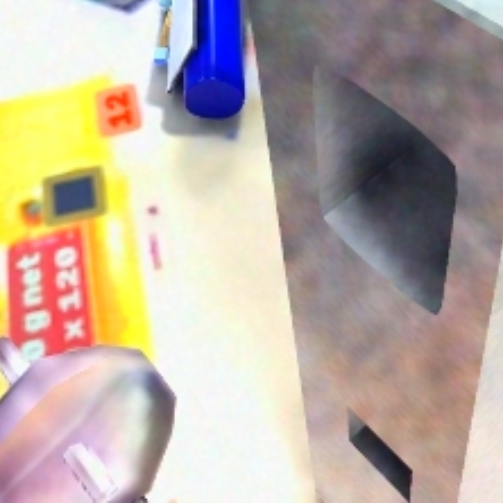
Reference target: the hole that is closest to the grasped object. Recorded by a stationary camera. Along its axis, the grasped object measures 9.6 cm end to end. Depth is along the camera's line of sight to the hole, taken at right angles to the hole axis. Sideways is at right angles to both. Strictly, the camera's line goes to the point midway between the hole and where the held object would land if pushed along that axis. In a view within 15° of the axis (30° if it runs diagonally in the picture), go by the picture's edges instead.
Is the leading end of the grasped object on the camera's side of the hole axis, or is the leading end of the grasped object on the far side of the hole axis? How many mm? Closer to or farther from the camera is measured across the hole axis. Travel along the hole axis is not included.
Far side, 6.3 mm
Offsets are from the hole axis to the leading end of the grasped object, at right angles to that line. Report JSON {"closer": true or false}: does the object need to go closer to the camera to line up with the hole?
{"closer": true}
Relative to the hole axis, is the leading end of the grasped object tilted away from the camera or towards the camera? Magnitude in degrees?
Towards, 6.5°
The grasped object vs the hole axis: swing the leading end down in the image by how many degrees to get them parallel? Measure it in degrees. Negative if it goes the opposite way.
3.7
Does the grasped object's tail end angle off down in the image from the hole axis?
Yes
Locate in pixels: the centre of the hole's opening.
(378, 195)
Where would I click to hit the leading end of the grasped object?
(158, 373)
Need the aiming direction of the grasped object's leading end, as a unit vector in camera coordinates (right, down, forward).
[0.74, -0.61, 0.28]
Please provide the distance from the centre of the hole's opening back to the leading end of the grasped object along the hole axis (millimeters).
30.9 mm
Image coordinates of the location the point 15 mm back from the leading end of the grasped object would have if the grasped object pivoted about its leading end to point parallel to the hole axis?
(41, 466)
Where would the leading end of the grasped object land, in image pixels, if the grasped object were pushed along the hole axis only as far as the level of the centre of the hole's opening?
(361, 210)
